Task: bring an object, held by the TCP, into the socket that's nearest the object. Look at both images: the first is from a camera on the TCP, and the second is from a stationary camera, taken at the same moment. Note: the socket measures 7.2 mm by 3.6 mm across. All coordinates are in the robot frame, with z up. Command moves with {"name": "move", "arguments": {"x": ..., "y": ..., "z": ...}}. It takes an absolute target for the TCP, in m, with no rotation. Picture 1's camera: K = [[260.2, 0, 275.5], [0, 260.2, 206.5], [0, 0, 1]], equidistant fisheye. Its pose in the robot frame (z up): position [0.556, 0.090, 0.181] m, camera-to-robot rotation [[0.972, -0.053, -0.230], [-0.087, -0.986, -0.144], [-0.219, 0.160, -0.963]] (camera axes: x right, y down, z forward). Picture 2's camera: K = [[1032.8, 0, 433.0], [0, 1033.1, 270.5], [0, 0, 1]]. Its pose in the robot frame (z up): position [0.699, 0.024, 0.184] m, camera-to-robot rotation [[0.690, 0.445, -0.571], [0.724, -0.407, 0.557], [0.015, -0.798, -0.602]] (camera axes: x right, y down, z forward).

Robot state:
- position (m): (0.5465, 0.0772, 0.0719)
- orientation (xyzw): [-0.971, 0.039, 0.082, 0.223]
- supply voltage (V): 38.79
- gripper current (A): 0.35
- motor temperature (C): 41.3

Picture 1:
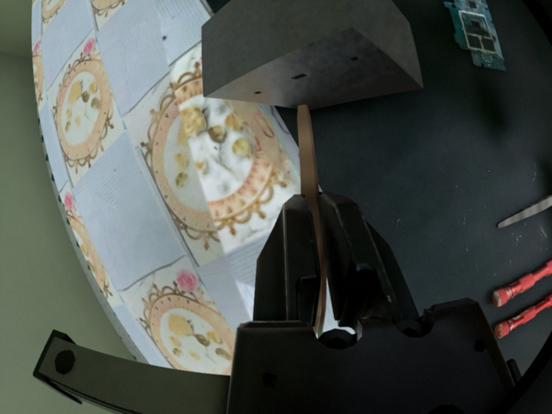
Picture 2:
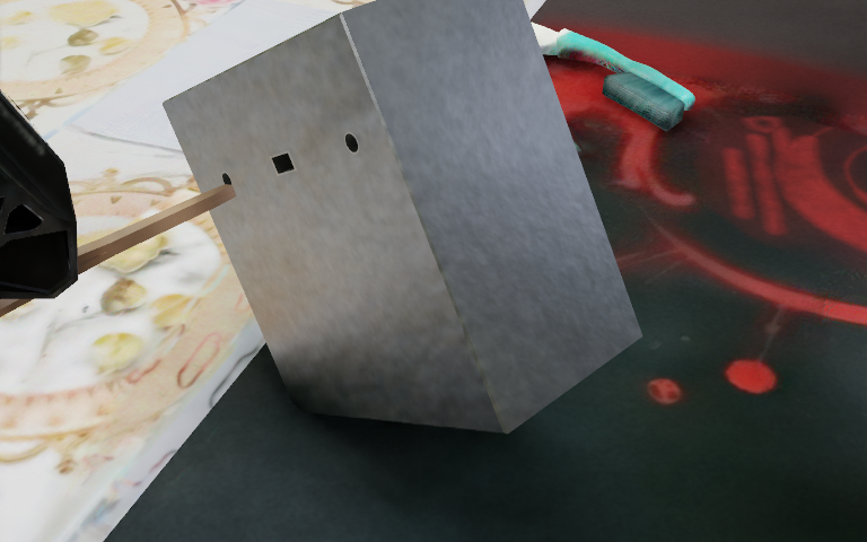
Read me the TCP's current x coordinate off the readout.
0.5465 m

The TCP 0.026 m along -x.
{"name": "move", "arguments": {"x": 0.5205, "y": 0.0772, "z": 0.0719}}
